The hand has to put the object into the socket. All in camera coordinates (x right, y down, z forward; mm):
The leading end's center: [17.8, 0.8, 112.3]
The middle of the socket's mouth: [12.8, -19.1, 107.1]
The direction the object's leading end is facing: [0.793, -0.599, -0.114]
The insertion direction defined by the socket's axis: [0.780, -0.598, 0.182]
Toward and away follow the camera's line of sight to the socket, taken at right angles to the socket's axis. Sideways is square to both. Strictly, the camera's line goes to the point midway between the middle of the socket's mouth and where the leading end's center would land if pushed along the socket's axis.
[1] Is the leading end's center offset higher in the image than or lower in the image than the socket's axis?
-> lower
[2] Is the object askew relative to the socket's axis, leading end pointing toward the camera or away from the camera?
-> toward
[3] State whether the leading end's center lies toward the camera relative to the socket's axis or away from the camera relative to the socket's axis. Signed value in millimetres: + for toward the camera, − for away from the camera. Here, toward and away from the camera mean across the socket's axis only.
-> -7
